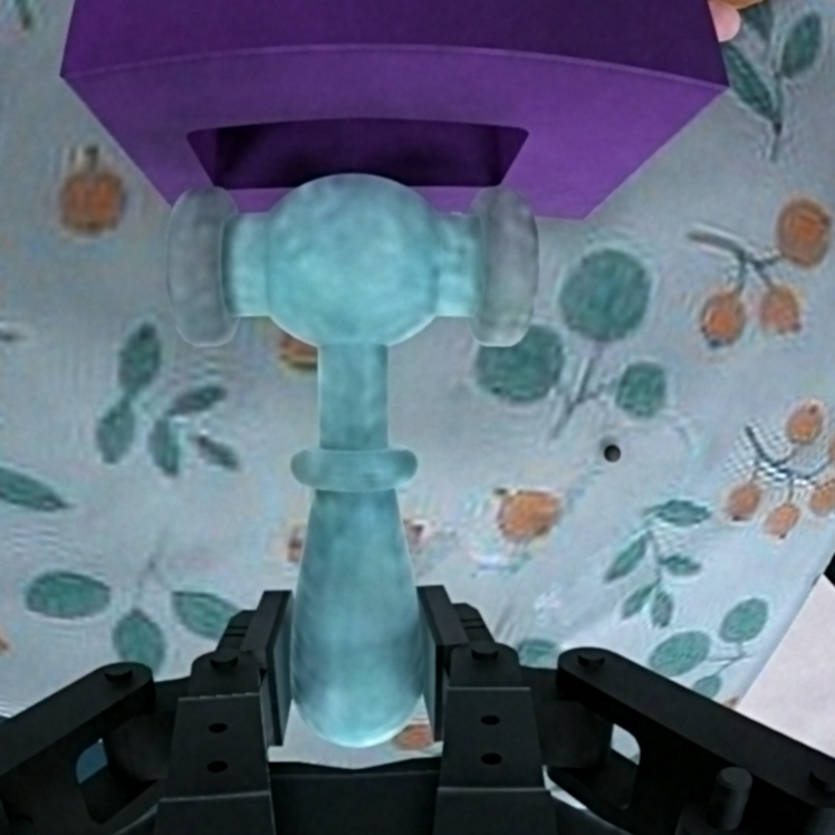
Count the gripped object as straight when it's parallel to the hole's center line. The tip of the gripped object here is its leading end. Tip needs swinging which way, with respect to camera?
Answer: Away from the camera.
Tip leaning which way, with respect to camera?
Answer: Toward the camera.
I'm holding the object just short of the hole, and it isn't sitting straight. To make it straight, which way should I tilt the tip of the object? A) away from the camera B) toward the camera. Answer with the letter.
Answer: A
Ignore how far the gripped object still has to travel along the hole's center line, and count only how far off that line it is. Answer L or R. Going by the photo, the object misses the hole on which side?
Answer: L
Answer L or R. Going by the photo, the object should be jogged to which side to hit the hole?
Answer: R
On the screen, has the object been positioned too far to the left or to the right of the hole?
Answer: It has been positioned too far to the left.
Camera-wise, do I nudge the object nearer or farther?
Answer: farther
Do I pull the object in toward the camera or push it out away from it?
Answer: Push it out away from the camera, 9.0 mm.
